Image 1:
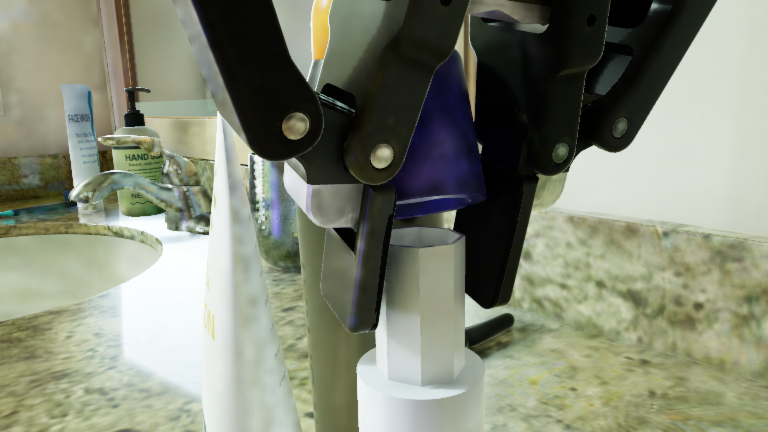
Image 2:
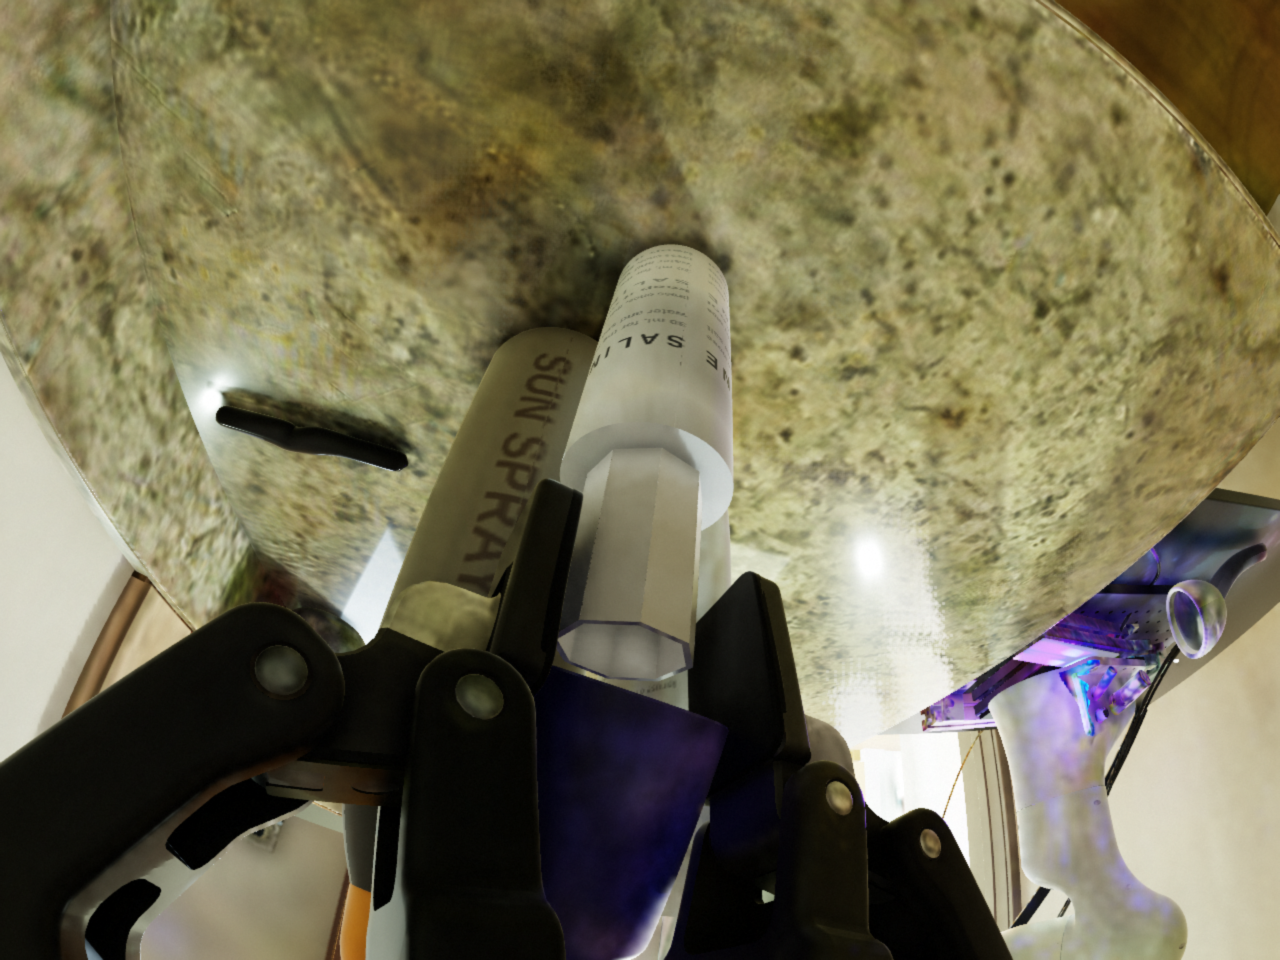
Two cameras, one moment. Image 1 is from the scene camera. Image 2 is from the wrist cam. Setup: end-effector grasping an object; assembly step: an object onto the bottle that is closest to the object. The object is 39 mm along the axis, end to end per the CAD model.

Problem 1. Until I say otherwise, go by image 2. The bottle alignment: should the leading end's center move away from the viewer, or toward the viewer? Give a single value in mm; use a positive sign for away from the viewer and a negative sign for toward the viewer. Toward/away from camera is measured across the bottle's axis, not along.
+0.2
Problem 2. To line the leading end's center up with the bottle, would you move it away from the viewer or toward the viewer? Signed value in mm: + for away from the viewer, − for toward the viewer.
+0.2
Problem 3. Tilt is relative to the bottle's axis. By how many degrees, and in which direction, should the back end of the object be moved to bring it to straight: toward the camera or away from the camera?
17°, toward the camera
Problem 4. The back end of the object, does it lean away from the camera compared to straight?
Yes
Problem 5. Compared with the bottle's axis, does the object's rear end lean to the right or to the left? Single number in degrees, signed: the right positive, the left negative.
-11
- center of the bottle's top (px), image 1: (418, 236)
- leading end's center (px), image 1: (418, 208)
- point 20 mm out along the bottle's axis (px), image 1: (417, 158)
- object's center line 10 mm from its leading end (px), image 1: (412, 170)
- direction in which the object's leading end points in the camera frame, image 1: [0.13, 0.98, -0.13]
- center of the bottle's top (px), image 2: (622, 653)
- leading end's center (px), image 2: (619, 695)
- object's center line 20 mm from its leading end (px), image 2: (576, 814)
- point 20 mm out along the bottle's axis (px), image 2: (604, 773)
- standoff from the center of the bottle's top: 7.3 mm
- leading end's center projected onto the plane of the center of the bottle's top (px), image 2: (625, 653)
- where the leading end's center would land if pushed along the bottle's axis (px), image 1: (418, 236)
